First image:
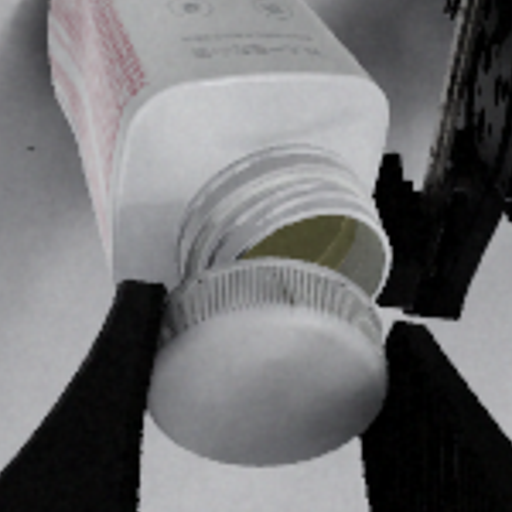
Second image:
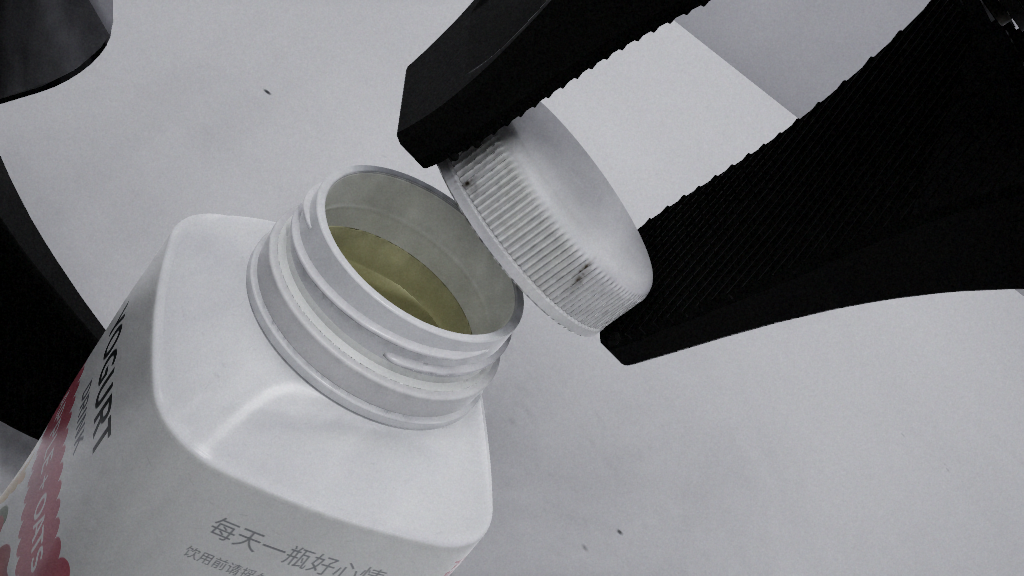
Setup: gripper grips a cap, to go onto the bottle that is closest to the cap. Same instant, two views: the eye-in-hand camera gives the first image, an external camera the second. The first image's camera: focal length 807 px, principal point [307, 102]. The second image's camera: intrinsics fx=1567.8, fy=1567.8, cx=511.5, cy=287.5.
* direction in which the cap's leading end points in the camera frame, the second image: [-0.78, 0.57, 0.28]
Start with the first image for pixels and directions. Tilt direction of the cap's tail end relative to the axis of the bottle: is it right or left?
left
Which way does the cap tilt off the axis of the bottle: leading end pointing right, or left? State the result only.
right
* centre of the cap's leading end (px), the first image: [265, 341]
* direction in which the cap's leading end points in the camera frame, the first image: [-0.06, -0.55, 0.83]
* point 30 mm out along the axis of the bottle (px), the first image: [380, 419]
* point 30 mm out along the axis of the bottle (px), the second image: [538, 99]
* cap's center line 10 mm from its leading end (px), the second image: [568, 186]
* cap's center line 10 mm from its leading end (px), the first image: [266, 391]
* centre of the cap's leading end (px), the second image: [515, 225]
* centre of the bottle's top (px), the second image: [424, 249]
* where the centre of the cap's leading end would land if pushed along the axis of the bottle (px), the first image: [248, 306]
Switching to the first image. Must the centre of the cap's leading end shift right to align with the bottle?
yes
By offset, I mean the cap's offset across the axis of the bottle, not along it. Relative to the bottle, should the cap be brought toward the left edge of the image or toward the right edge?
It should be brought toward the right edge.
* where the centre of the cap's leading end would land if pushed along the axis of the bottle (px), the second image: [483, 265]
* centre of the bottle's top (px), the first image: [305, 287]
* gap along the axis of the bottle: 8.6 mm
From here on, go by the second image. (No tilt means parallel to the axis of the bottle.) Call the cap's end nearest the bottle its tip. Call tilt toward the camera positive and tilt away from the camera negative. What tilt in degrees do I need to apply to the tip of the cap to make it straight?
-13°
